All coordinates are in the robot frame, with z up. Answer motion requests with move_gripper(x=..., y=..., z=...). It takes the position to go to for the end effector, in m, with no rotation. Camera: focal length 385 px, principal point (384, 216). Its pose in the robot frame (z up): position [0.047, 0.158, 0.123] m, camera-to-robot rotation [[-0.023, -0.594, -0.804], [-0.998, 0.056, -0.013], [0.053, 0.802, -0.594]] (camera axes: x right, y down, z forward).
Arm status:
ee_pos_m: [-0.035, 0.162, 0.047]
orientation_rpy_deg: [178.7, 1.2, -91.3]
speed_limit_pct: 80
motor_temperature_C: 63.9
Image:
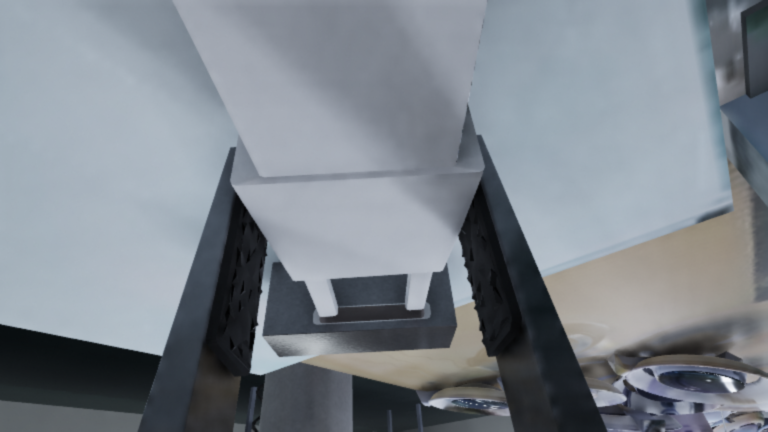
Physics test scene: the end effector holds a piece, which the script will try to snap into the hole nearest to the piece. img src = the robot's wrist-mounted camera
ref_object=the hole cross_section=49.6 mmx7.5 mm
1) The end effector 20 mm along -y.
move_gripper(x=-0.035, y=0.142, z=0.047)
